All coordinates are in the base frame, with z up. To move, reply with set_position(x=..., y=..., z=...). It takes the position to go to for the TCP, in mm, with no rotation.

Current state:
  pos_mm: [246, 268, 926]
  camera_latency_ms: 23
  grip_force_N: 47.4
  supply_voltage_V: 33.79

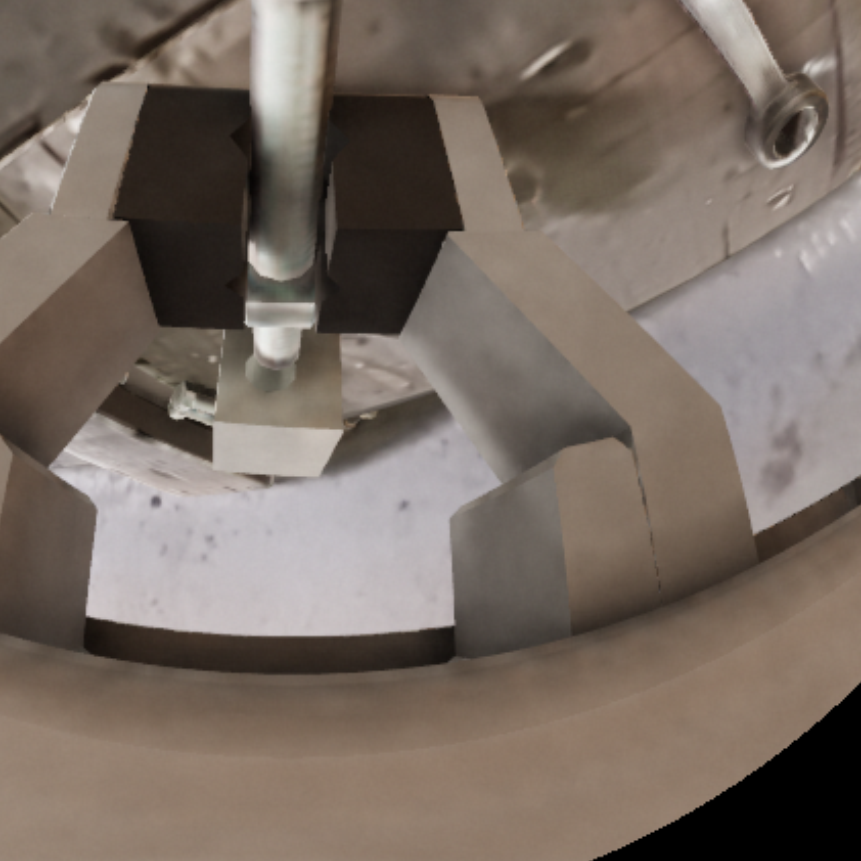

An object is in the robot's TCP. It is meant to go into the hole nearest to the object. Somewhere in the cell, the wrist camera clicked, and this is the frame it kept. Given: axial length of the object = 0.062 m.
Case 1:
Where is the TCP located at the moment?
[246, 268, 926]
